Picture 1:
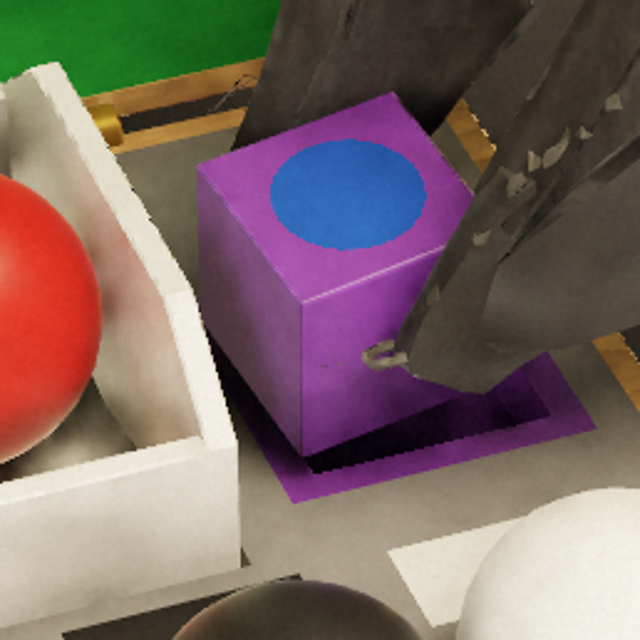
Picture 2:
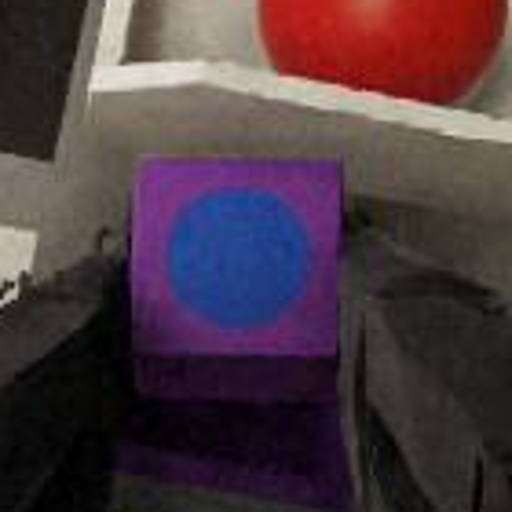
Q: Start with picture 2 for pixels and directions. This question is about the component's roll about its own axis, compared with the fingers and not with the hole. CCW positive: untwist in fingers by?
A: +2°

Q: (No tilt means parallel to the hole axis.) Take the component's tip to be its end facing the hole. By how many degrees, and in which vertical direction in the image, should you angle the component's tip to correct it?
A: 4° up

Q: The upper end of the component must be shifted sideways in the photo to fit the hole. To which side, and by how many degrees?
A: Right, 8°

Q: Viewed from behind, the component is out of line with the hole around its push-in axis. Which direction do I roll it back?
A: Clockwise

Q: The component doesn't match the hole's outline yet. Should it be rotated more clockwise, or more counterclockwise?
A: It should be rotated more clockwise.

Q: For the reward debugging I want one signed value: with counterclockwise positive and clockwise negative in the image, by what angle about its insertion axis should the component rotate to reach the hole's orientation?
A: -9°

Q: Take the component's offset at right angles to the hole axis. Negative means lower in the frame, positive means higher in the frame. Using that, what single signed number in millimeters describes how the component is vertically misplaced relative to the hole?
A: +4.9 mm
